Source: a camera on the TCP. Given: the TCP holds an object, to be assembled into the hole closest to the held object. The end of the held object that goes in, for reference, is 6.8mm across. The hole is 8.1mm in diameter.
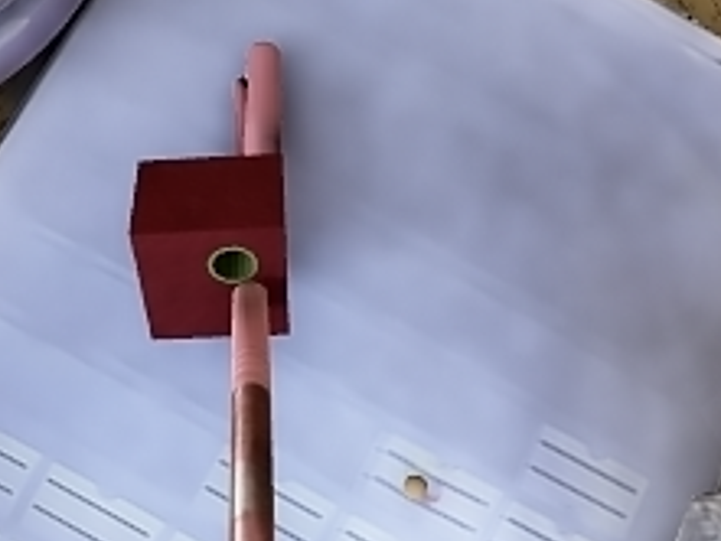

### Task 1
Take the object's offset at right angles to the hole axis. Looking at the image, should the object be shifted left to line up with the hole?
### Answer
Yes
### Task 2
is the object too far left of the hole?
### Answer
no
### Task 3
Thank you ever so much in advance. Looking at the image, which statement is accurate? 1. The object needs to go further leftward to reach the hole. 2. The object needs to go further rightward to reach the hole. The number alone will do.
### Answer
1
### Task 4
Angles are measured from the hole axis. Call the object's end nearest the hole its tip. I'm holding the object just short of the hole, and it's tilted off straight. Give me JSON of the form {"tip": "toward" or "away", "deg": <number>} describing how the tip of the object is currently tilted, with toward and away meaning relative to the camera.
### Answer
{"tip": "away", "deg": 11}
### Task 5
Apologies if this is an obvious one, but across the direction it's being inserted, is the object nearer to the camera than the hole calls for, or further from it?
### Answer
further
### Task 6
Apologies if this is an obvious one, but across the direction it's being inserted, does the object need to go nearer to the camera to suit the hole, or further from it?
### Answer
nearer
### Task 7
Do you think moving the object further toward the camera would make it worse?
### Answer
No
